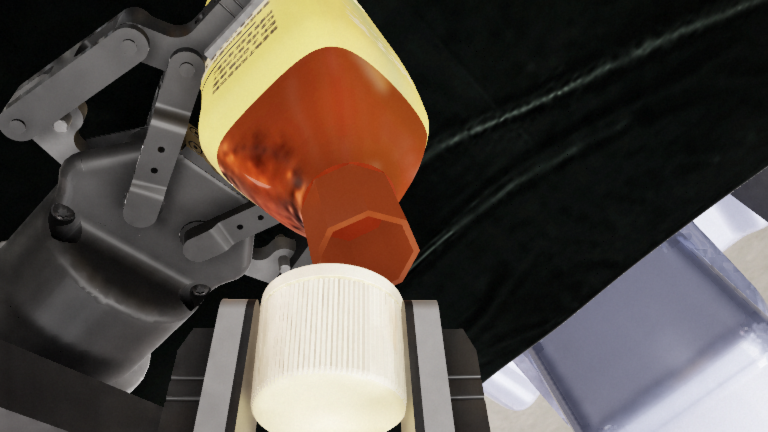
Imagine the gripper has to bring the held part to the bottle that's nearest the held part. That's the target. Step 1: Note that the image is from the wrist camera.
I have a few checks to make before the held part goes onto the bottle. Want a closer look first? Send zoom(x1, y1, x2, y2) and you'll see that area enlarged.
zoom(170, 122, 480, 432)
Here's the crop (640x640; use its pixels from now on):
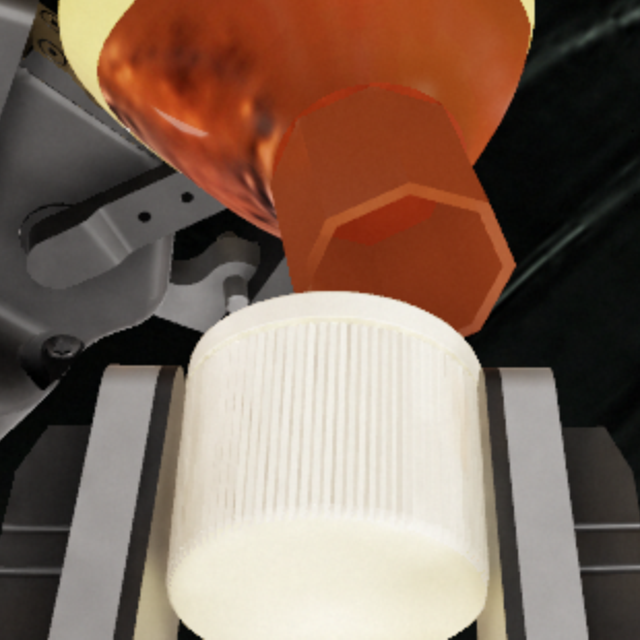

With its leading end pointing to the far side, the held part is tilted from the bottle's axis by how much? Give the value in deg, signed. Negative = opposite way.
-9

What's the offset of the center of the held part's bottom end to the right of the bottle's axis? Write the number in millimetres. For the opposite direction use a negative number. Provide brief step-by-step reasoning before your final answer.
Leading end at (338,377), bottle at (407,278)
Gap along the axis ≈ 7.2 mm
Pushed straight on, it lands at (327,334)
Its miss has a component of 93.5 px left
Scale that way ≈ 9.18 px/mm
Offset = 93.5 / 9.18 = 10.2 mm
So: -10.2

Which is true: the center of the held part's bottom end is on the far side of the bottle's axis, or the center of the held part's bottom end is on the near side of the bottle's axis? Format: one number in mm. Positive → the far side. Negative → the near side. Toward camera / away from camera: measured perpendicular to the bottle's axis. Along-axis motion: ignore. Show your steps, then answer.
Leading end at (338,377), bottle at (407,278)
Gap along the axis ≈ 7.2 mm
Pushed straight on, it lands at (327,334)
Its miss has a component of 29.7 px to the far side
Scale that way ≈ 7.03 px/mm
Offset = 29.7 / 7.03 = 4.2 mm
So: 4.2

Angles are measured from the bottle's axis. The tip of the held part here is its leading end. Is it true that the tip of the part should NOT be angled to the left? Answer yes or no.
no

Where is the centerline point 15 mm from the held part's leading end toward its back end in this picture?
(333,504)

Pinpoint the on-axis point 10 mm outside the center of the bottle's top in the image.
(428,336)

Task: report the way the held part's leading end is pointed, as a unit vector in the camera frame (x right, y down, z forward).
[-0.03, -0.72, 0.70]

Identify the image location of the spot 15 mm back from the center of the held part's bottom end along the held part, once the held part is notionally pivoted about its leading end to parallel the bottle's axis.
(364,481)
